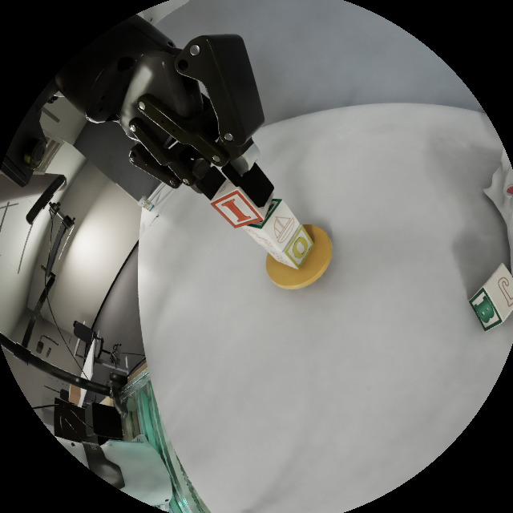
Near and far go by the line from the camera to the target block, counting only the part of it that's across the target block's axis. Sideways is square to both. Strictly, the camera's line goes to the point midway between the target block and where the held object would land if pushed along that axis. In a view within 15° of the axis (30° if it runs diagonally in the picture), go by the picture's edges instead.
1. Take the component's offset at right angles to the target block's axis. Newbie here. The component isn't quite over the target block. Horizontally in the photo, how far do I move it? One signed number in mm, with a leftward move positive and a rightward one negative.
-2.7 mm
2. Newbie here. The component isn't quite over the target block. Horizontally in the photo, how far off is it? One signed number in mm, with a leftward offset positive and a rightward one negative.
+2.7 mm
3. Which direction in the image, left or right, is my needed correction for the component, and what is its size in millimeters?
Right, 2.7 mm
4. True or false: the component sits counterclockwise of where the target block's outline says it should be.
True.
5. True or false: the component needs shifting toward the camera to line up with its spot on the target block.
True
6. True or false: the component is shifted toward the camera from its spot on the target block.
False
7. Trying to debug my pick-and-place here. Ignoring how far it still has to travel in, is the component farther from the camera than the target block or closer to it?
Farther
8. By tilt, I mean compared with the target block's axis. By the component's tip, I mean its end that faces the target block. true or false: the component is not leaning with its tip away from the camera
true
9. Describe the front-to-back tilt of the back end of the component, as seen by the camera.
Leaning away from the camera
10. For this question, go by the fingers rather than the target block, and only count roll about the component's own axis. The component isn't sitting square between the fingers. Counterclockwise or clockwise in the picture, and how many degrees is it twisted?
Counterclockwise, 9°
